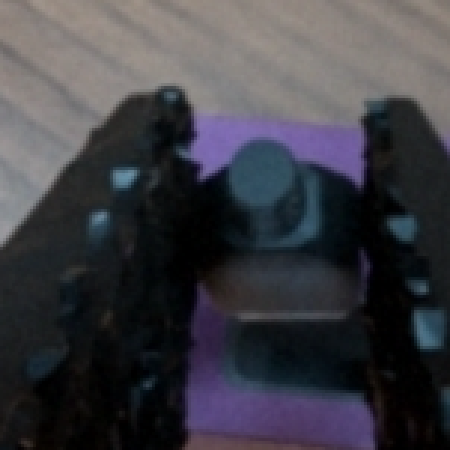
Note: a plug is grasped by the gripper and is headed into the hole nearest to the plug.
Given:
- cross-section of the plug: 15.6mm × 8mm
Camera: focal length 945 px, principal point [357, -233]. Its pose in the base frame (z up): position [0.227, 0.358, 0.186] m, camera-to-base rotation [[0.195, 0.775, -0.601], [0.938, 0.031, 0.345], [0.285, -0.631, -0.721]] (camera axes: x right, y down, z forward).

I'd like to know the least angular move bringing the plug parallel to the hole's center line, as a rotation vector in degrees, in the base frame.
[1, -5, -1]
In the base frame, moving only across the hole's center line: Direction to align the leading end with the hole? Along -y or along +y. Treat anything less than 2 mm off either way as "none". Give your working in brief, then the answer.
Move right ≈ 0.5 mm, along [-0.11, 0.95, 0.28]
Move to the far side ≈ -1.7 mm, along [-0.98, -0.07, -0.17]
y: 0.5 × 0.95 + -1.7 × -0.07 = 0.6 mm
Answer: none
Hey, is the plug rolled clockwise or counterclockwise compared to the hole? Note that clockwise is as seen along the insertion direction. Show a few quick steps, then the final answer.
Across its leading end, its midline runs from [240, 297] to [346, 295]
Matched to the hole, that would run from [241, 290] to [346, 302]
So it's rolled about 7° counterclockwise
Answer: Counterclockwise
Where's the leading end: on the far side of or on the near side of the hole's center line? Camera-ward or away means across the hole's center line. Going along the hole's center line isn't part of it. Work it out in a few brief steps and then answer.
Leading end at [293, 296], hole at [309, 341]
Gap along the axis ≈ 12.0 mm
Pushed straight in, it lands at [301, 328]
Its miss has a component of 15.1 px to the far side
Scale that way ≈ 9.09 px/mm
Offset = 15.1 / 9.09 = 1.7 mm
Answer: Far side
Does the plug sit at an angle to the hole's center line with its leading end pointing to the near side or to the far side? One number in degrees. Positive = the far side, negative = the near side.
5
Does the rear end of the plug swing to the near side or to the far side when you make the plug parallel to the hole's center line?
Far side
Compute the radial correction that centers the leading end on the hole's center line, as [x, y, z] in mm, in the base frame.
[1.6, 0.6, 0.4]
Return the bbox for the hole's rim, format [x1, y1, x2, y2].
[231, 290, 384, 396]
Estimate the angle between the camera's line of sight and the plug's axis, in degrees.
12°
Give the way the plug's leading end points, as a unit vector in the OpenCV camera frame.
[0.01, 0.65, 0.76]
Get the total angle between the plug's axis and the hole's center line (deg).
5°
